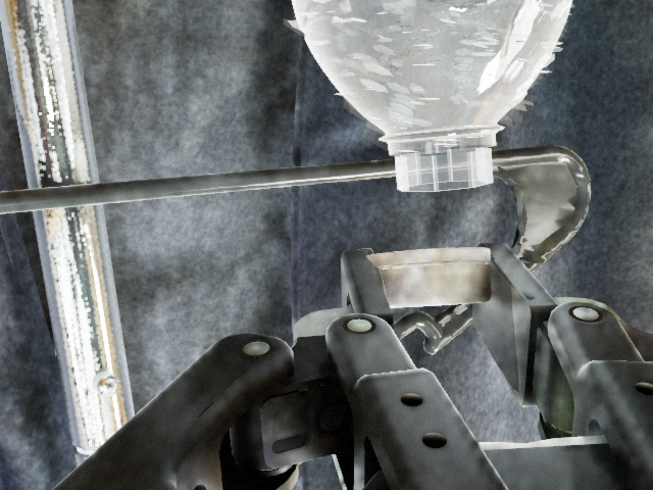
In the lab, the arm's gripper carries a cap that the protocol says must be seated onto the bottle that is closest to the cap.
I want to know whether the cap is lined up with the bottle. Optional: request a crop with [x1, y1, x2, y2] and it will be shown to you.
[270, 90, 560, 380]
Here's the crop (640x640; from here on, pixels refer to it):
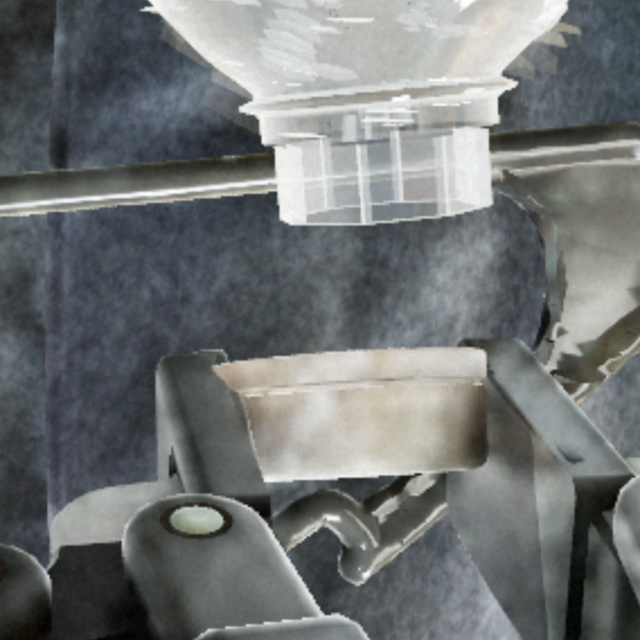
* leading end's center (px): (344, 359)
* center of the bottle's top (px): (384, 211)
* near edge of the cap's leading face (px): (341, 351)
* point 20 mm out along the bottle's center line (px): (396, 390)
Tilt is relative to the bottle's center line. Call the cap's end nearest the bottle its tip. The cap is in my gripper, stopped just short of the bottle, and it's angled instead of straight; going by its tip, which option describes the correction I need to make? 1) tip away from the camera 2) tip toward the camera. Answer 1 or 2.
2
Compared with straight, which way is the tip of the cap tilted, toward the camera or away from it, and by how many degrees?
Away from the camera, 14°
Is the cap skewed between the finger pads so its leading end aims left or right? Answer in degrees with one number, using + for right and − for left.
-1
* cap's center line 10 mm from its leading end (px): (351, 456)
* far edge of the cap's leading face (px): (347, 366)
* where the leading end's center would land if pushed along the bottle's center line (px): (335, 228)
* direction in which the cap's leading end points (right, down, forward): [-0.06, -1.00, 0.08]
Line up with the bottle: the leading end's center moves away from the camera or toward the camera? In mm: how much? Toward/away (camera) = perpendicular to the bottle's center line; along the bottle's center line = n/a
Hard to tell from this view: probably between 5.0 mm away and 15.0 mm away. A closer look or another angle would help.
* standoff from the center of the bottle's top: 13.7 mm
